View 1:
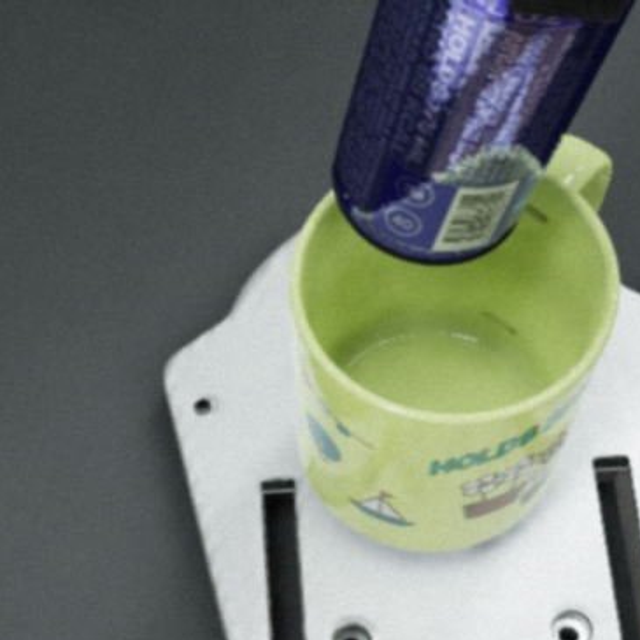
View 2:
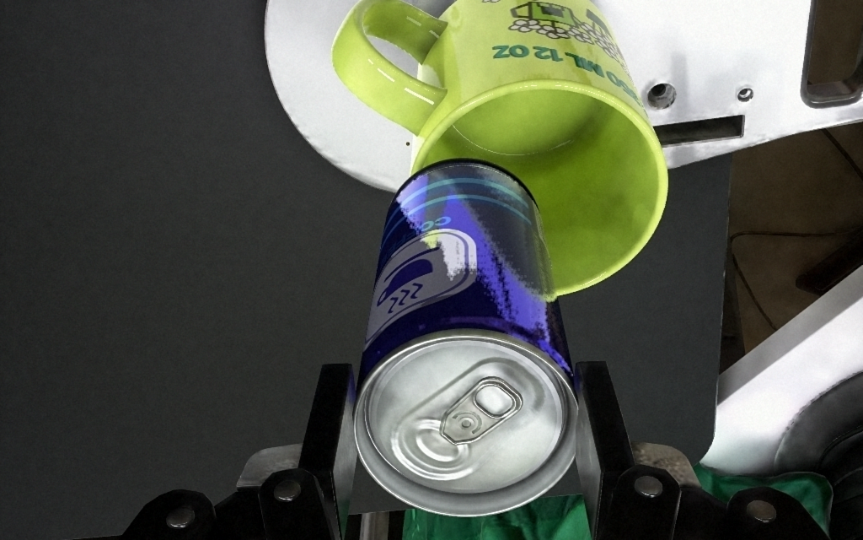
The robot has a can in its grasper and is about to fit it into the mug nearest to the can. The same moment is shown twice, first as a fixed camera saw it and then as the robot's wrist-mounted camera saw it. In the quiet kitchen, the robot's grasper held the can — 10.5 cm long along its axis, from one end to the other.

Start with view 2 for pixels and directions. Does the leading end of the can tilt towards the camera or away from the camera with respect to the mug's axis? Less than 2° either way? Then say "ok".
away
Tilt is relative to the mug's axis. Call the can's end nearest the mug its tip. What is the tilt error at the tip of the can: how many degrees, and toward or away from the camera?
10° away from the camera
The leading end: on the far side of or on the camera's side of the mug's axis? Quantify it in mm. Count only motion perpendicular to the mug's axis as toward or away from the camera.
far side, 5 mm
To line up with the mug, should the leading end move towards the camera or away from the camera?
towards
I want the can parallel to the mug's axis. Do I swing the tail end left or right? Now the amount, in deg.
0°
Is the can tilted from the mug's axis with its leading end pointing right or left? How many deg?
0°
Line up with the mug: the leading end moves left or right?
right
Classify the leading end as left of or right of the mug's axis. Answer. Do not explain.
left
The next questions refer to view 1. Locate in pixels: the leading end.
[427, 183]
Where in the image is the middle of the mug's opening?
[452, 276]
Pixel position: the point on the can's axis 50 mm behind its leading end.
[479, 54]
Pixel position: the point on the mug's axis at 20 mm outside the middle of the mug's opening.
[459, 233]
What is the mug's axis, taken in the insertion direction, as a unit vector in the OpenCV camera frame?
[0.12, 0.39, 0.92]
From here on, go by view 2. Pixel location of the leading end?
[463, 230]
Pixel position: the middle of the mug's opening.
[537, 200]
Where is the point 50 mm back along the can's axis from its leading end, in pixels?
[464, 307]
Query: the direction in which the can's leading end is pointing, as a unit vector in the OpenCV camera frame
[0.03, -0.47, 0.88]
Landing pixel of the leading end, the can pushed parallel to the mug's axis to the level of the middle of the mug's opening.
[462, 220]
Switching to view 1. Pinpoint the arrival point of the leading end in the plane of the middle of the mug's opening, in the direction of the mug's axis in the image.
[425, 197]
